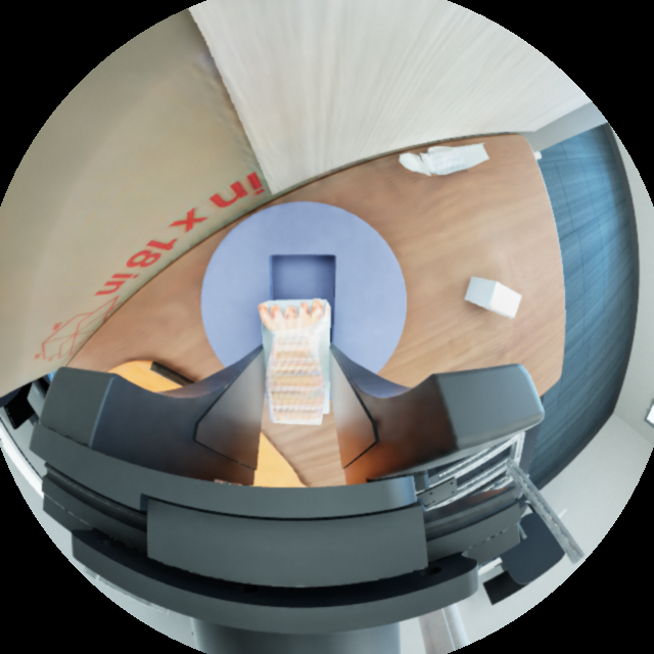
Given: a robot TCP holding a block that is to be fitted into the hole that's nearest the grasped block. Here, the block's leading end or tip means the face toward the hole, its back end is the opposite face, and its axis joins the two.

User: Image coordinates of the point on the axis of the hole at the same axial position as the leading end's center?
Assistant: (302,313)

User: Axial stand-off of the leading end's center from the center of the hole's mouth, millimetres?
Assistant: Can't tell exactly when looking along the axis: about 0 to 7 mm. A look from the side would settle it.

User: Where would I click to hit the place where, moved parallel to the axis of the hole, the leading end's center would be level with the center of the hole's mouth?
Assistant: (298,350)

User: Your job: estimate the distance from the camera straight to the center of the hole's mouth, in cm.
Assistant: 14.9 cm

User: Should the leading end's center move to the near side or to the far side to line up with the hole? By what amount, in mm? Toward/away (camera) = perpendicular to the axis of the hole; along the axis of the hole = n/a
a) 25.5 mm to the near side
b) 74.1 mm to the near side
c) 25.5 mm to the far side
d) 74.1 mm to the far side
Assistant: a

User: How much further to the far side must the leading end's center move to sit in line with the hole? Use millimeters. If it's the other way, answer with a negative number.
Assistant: -25.5

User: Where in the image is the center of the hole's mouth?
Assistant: (302,312)

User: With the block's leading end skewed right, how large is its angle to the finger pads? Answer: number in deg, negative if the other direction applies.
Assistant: 0

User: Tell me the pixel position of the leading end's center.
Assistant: (298,352)

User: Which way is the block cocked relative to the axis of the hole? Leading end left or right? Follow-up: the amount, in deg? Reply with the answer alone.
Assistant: left, 1°

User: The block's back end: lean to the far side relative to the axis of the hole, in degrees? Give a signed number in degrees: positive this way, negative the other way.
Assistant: -3
